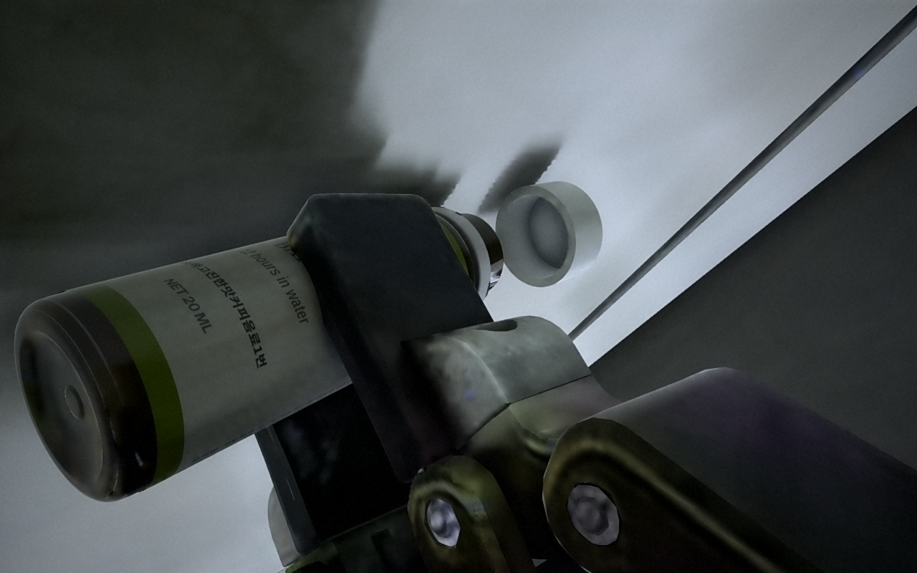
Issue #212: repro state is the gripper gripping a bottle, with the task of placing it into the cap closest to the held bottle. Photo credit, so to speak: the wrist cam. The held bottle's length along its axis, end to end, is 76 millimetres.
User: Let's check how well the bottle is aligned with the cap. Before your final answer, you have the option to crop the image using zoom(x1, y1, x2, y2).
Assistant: zoom(170, 13, 730, 573)
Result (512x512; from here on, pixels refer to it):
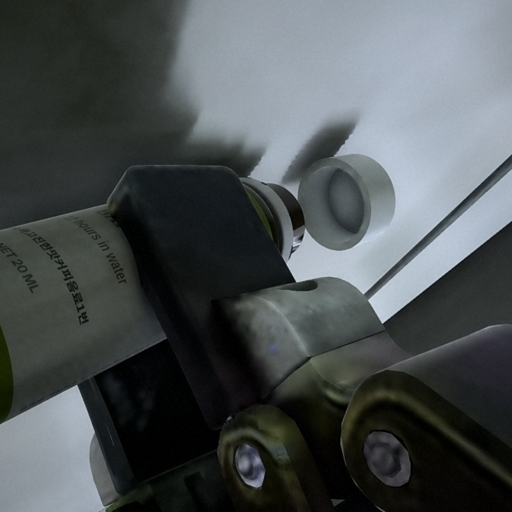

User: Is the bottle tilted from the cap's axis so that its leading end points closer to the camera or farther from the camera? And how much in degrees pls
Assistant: Farther, 8.5 deg

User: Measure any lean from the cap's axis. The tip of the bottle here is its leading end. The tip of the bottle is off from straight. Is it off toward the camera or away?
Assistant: away

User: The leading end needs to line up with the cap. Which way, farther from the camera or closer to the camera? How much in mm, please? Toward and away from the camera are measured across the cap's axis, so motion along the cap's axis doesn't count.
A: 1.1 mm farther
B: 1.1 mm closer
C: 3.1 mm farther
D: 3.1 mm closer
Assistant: D

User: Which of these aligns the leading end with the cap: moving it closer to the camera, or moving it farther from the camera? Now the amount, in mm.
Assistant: Closer, 3.1 mm

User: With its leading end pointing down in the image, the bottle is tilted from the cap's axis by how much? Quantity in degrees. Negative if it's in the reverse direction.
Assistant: -3.4

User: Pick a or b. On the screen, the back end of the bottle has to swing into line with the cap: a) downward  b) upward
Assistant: b
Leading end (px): (273, 220)
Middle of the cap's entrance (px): (332, 205)
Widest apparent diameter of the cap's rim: 78 px
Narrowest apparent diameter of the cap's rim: 59 px
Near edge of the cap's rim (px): (362, 196)
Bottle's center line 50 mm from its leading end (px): (82, 292)
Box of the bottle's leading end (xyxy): [243, 183, 305, 257]
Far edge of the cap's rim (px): (304, 212)
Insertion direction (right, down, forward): [0.71, -0.22, 0.67]
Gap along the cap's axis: 16.2 mm
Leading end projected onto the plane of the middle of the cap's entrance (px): (322, 207)
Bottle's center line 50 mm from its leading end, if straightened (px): (54, 279)
